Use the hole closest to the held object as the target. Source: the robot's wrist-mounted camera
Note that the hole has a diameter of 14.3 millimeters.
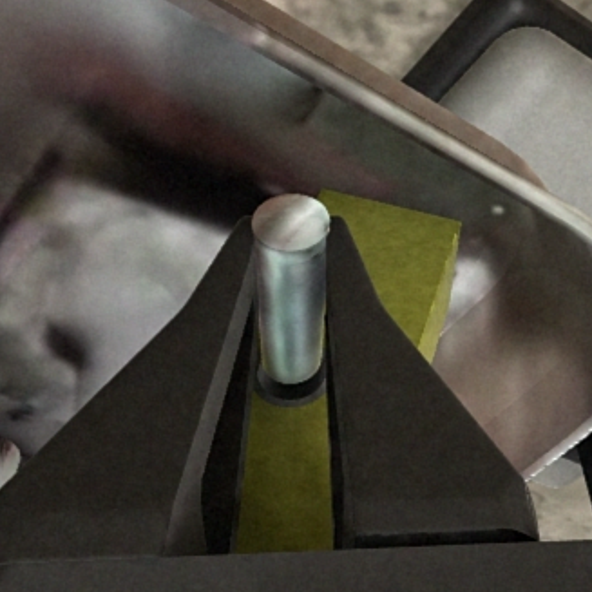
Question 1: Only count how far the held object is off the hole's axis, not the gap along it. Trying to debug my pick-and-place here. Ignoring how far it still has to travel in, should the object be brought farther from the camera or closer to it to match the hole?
Farther

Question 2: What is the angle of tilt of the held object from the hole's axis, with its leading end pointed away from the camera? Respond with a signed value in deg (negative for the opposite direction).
+4

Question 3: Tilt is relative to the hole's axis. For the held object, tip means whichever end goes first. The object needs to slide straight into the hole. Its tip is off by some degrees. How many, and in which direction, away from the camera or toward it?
4 degrees, away from the camera.

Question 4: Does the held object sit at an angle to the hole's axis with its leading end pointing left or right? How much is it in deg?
0°

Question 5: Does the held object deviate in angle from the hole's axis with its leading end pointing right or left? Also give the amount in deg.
0°
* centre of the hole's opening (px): [292, 371]
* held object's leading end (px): [291, 359]
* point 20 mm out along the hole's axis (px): [292, 305]
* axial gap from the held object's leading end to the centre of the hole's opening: 7.8 mm
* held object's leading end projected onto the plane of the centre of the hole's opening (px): [291, 384]
